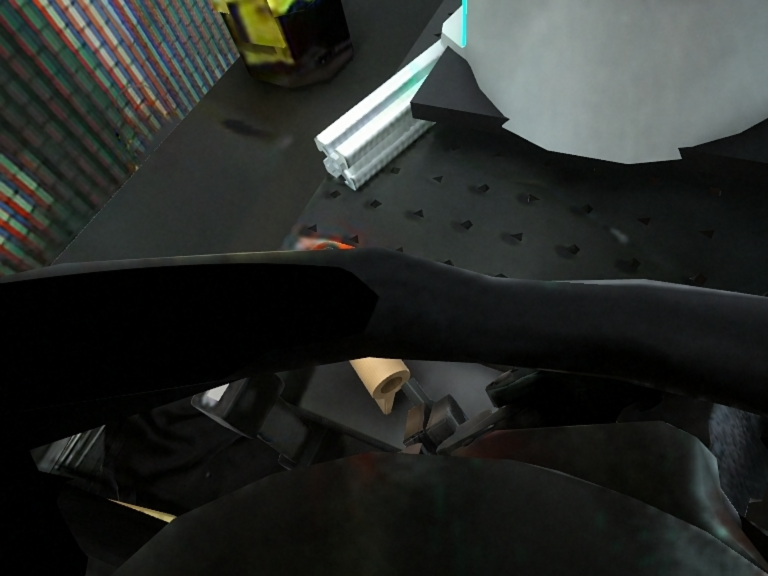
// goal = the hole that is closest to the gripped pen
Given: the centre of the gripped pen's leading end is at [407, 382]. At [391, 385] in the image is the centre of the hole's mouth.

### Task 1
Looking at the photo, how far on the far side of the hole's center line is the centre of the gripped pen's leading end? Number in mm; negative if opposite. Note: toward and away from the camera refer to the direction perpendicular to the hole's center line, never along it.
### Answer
-7.5

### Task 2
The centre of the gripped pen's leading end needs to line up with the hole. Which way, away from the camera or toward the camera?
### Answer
Away

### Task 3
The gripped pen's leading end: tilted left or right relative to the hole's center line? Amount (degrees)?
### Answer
Left, 2°

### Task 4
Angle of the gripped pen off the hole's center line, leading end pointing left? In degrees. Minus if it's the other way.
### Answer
+2

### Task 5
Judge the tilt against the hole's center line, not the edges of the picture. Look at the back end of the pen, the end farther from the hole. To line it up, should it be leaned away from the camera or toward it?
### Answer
Toward it

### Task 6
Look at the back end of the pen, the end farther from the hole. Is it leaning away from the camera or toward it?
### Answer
Away

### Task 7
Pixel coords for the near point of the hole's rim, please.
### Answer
[388, 380]

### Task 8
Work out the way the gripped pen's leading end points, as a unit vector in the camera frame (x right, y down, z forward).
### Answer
[-0.59, -0.74, 0.33]

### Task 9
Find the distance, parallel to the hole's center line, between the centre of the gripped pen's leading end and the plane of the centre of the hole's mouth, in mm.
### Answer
5.9 mm

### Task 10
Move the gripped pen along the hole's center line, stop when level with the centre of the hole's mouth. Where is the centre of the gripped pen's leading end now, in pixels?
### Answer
[398, 370]

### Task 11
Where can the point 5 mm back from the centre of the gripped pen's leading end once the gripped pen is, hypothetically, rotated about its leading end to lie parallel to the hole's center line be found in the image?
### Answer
[414, 392]
